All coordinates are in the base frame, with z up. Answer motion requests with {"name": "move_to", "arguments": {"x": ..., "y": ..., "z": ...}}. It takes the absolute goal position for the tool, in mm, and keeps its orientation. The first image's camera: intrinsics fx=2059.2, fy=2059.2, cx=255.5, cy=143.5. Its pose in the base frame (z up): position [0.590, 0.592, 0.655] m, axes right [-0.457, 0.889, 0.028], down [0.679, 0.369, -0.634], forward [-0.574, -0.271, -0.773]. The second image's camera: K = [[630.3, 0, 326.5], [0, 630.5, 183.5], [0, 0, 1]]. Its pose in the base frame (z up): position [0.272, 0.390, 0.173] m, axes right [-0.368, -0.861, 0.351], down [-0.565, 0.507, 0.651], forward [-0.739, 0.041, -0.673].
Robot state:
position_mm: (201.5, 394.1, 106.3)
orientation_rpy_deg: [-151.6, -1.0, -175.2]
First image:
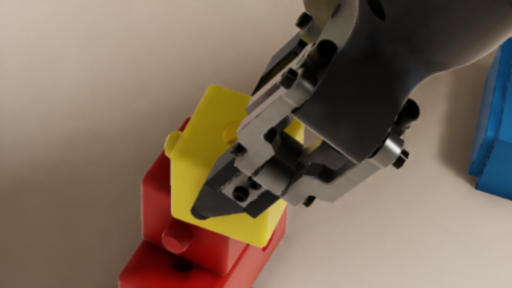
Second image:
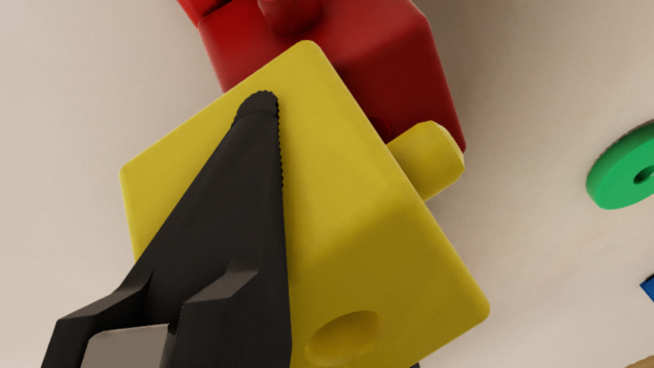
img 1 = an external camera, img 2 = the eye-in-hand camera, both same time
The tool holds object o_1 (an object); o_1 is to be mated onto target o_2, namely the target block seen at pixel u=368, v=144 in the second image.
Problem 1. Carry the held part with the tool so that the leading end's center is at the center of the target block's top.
{"name": "move_to", "arguments": {"x": 192.0, "y": 378.0, "z": 104.6}}
